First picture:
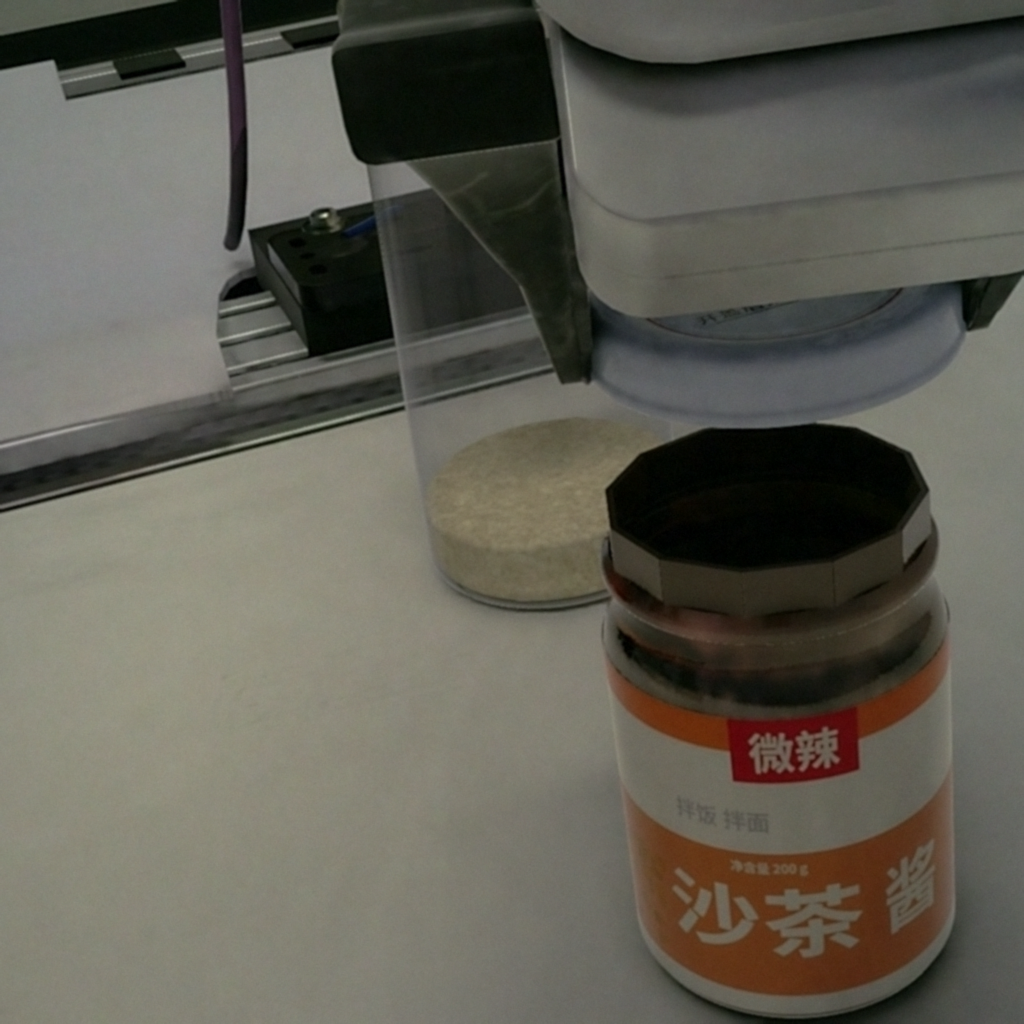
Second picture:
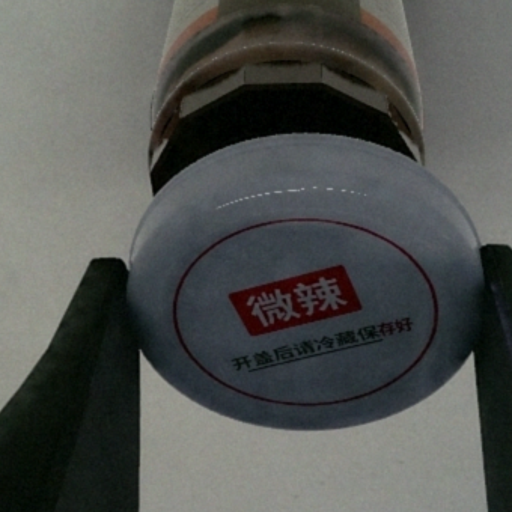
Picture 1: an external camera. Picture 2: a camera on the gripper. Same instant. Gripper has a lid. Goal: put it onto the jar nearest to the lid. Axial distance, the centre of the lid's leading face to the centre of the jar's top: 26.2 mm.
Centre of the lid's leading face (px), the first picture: (772,341)
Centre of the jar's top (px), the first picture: (763,489)
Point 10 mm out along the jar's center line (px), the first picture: (759,437)
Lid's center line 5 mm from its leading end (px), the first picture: (770,314)
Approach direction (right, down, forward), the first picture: [0.13, 0.87, 0.47]
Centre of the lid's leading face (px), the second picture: (304,276)
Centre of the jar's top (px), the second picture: (286,200)
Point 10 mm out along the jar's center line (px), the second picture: (285,231)
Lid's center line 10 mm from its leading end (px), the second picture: (304,316)
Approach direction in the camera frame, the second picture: [0.03, -0.61, 0.79]
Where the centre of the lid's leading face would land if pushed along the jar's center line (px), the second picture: (302,190)
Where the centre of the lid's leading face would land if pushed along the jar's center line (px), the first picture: (781,480)
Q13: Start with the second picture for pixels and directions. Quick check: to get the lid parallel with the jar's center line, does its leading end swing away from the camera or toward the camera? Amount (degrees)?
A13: Away, 1.4°
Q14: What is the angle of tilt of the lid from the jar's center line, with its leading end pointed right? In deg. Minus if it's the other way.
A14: 0.7
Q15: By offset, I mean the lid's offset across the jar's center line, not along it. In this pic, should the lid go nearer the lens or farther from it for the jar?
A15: Farther
